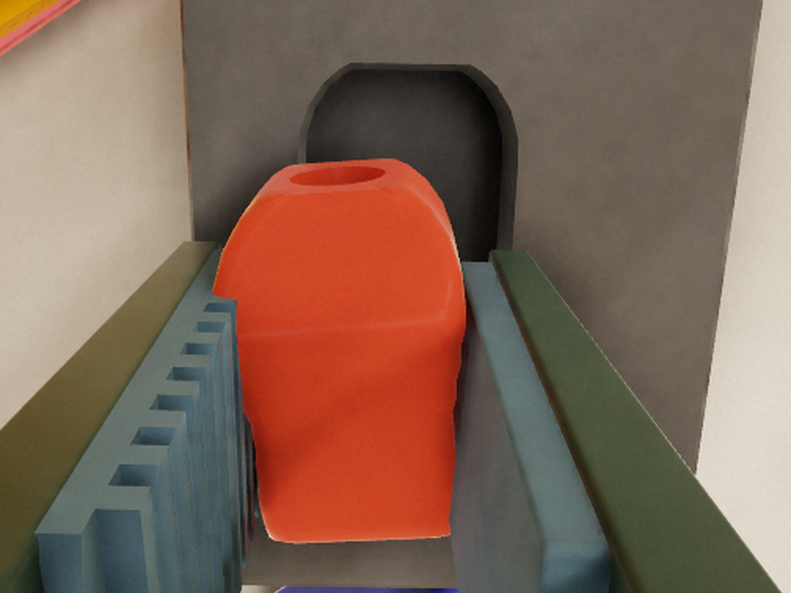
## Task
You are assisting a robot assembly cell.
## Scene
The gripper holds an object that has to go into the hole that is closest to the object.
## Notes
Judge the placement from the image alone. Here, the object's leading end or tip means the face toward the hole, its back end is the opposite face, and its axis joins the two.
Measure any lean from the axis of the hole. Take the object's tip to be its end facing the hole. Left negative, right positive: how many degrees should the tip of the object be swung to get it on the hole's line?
-2°

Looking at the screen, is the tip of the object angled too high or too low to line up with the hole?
Too high

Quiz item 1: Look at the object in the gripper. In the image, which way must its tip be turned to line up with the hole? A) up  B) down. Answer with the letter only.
B

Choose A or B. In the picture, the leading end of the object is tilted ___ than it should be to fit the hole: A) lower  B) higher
B

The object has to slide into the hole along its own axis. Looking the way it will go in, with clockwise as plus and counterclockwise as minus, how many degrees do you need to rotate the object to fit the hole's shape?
+5°

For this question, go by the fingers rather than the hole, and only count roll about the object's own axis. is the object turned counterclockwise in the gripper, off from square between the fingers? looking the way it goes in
yes

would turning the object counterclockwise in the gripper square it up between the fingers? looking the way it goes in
no

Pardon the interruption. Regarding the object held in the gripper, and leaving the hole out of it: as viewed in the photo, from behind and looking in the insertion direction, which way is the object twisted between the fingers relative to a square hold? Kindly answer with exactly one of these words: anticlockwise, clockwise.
anticlockwise

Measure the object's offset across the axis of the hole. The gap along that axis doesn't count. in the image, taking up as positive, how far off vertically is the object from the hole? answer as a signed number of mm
-7 mm

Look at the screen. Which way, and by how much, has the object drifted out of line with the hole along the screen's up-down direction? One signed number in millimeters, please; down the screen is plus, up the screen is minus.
+7 mm

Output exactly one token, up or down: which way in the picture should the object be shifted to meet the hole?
up

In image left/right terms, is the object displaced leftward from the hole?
Yes

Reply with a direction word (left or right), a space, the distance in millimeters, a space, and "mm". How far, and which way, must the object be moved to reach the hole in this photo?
right 5 mm
